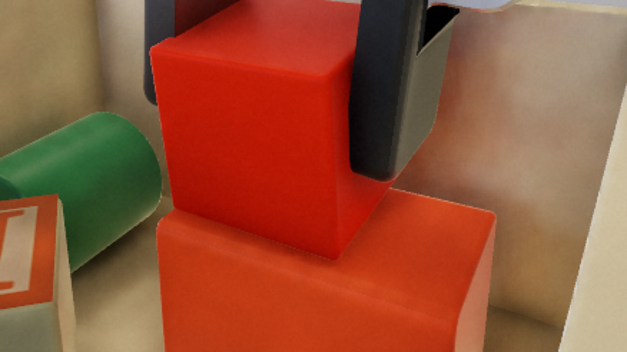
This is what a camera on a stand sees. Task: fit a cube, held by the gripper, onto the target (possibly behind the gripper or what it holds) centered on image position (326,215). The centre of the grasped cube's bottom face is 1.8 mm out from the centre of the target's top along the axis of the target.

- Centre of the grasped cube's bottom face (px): (293, 186)
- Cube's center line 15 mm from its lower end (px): (287, 107)
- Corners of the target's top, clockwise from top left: (153, 221), (243, 149), (498, 208), (457, 318)
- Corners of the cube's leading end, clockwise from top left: (171, 210), (262, 130), (408, 164), (336, 265)
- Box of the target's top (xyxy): [153, 149, 498, 318]
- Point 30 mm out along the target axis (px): (329, 36)
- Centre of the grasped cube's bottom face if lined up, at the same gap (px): (327, 205)
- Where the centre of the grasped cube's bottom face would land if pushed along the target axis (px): (293, 196)
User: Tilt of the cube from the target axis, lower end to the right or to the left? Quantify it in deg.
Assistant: Right, 3°
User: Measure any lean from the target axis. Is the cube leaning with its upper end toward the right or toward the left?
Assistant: Its upper end is leaning toward the left.
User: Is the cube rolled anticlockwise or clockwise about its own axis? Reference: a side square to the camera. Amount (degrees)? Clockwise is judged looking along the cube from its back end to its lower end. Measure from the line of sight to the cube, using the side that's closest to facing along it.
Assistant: Clockwise, 31°
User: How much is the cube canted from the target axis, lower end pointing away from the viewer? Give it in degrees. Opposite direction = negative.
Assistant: 5
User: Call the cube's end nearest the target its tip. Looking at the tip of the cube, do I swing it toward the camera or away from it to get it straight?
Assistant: Toward
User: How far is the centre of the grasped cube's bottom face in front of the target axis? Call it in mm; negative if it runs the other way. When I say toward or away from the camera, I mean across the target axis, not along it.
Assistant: -6
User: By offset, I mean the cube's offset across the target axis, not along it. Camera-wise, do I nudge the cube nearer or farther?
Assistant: nearer
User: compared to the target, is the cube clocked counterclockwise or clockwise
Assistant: clockwise
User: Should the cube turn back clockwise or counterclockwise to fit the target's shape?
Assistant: counterclockwise
